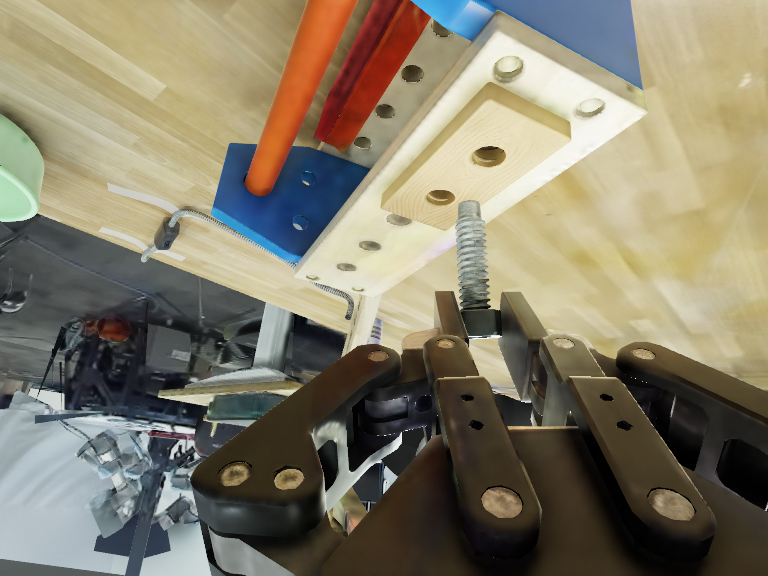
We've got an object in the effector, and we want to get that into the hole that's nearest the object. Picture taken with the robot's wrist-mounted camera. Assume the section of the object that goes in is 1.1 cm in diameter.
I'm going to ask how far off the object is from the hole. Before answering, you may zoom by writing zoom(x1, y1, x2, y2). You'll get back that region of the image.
zoom(340, 90, 610, 360)
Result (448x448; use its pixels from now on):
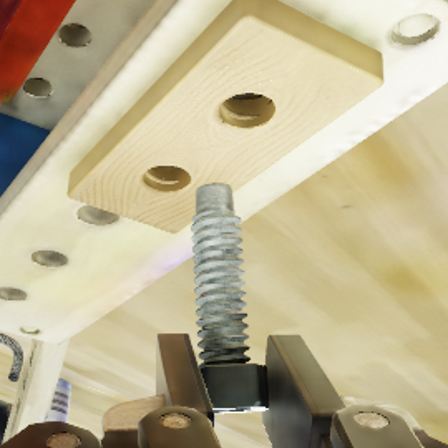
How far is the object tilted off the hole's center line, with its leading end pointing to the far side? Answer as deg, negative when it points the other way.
-12.9
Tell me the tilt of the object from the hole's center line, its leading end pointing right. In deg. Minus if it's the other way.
-4.9
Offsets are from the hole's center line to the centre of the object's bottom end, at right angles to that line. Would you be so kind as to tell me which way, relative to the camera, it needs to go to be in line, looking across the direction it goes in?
Away from the camera
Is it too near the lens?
Yes
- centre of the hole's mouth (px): (247, 111)
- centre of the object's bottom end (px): (213, 187)
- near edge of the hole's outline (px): (248, 93)
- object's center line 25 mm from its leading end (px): (220, 294)
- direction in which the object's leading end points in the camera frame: [-0.03, -0.98, 0.17]
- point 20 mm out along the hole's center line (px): (246, 181)
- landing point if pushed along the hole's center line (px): (216, 97)
